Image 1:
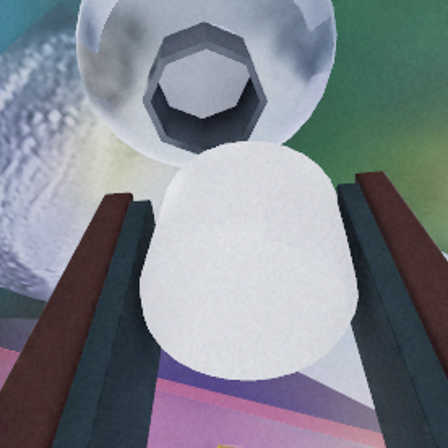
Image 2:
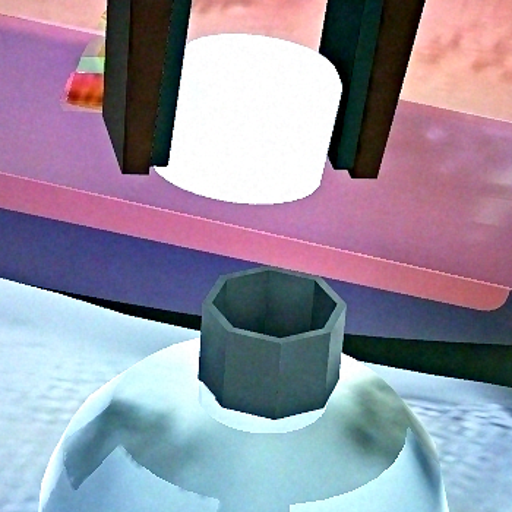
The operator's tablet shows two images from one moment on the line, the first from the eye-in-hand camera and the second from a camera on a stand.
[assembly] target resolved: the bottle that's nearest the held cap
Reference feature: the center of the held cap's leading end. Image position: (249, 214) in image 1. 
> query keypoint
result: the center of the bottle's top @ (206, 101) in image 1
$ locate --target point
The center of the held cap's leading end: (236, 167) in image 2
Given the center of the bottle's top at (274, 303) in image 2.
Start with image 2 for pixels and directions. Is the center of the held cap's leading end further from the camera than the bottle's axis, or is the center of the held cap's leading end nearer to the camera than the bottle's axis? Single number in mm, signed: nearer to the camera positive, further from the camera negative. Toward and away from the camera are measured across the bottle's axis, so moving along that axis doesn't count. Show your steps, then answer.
Image 2: leading end at (236, 167), bottle at (274, 303)
Image 1: leading end at (249, 214), bottle at (206, 101)
Let g be the gap along the axis, d the offset away from image 2's camera, and s the offset to the right in image 2
s ≈ -7.8 mm
In image 2 it looks 21.6 mm out along the axis: 0.84 g + 0.54 d + 0.01 s = 21.6
In image 1 it looks 18.7 mm out along the axis: 0.39 g + 0.9 d - 0.2 s = 18.7
Solving: g = 18.8 mm, d = 10.9 mm
Final answer: -10.9

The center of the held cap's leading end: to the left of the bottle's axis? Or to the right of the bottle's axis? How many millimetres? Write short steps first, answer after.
Leading end at (236, 167), bottle at (274, 303)
Gap along the axis ≈ 18.8 mm
Pushed straight on, it lands at (229, 265)
Its miss has a component of 47.3 px to the left
Scale that way ≈ 6.06 px/mm
Offset = 47.3 / 6.06 = 7.8 mm
Final answer: 7.8 mm left

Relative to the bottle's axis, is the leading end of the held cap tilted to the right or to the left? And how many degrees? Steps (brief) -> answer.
Leading end at (236, 167)
10 mm back along its center line: (244, 111)
If it were straight, that would be at (240, 113)
The difference has a component of 4.0 px to the right
At about 6.21 px/mm, that's 4.0 / 6.21 = 0.6 mm
Its tail end leans asin(0.6 / 10) = 3° that way, so its leading end points to the left
Final answer: 3° left

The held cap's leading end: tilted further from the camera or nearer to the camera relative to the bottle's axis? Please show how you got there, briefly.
If it were straight, the held cap would be seen about 60° from end-on
It's seen about 67° from end-on
Its tail end leans 67 - 60 = 7° further from the camera, so its leading end points nearer to the camera
Final answer: Nearer
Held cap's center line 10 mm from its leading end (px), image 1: (252, 264)
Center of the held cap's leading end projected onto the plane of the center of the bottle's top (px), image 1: (238, 155)

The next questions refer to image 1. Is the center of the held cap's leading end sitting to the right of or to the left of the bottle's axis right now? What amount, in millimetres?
4.5 mm right

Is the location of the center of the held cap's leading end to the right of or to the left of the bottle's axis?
Right
